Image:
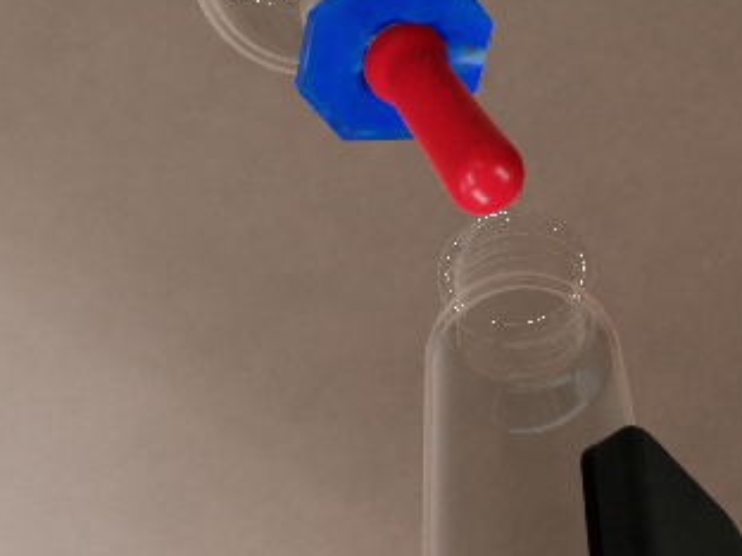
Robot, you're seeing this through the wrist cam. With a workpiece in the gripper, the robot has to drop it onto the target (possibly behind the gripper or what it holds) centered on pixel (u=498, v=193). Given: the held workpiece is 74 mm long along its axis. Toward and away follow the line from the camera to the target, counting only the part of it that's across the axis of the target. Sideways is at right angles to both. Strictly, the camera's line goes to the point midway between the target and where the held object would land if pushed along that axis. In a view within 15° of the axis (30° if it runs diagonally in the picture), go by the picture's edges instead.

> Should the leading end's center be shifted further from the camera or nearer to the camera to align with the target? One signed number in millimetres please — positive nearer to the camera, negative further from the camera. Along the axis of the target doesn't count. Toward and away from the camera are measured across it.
8

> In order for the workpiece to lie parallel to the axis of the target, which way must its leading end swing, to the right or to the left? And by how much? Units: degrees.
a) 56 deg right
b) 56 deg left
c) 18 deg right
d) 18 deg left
d

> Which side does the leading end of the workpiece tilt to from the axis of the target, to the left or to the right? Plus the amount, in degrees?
18 deg right

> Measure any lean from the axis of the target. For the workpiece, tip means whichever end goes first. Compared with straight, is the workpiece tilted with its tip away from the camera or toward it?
It's tilted with its tip away from the camera.

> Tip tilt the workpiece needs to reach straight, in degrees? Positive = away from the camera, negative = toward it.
-12°

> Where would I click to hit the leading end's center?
(514, 269)

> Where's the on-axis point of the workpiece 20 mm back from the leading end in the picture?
(523, 364)

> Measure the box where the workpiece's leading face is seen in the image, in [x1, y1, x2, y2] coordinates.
[438, 205, 591, 330]

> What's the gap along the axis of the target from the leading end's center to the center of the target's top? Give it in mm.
7 mm

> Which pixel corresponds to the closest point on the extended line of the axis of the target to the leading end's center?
(518, 221)

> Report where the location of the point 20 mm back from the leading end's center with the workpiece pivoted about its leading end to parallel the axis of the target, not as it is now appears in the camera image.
(575, 360)

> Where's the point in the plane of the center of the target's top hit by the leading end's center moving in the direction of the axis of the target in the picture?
(495, 240)
